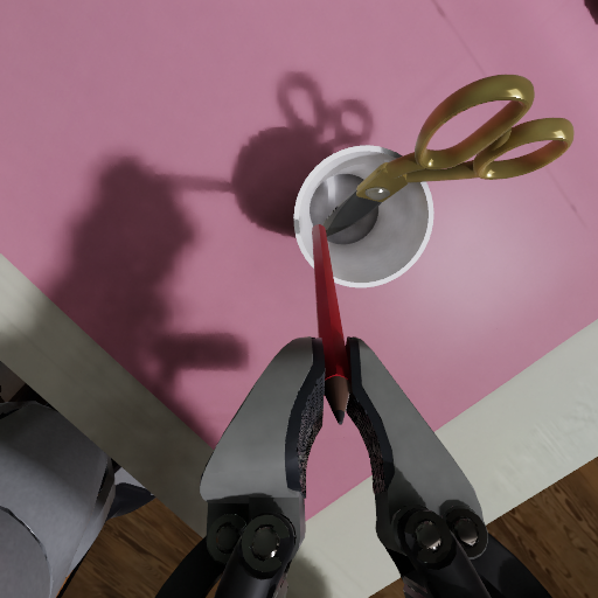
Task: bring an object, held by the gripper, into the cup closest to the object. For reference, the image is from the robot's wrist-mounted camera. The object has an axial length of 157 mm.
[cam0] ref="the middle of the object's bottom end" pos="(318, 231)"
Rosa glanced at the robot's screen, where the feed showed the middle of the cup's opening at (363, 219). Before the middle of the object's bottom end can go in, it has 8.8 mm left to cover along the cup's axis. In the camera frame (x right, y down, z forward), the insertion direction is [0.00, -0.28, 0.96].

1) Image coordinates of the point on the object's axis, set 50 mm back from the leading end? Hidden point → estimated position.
(322, 261)

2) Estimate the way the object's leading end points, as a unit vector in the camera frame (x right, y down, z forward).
[0.01, -0.43, 0.90]

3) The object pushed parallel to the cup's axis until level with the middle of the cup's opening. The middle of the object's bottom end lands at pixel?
(317, 229)

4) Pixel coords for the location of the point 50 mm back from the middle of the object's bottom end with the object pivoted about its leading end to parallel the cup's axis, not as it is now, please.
(323, 243)

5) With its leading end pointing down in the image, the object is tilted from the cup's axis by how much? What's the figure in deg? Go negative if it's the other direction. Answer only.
-9

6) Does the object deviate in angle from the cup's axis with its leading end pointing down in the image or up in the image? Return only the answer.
Up

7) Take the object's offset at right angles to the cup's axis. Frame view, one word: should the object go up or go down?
up

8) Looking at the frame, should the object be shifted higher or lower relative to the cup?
Higher
